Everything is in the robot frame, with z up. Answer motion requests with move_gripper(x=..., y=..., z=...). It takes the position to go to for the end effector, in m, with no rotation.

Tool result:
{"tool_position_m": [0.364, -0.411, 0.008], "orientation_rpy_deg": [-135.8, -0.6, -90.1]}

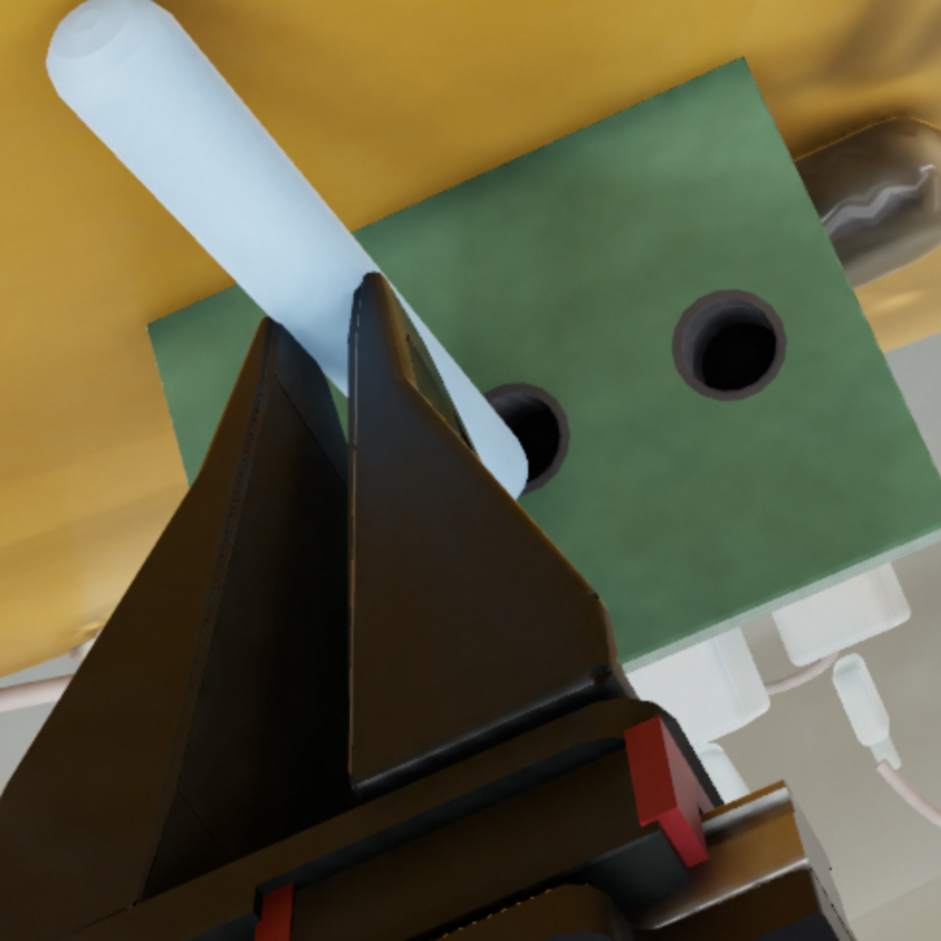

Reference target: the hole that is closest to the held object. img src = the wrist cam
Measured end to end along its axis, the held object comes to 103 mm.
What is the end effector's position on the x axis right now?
0.364 m
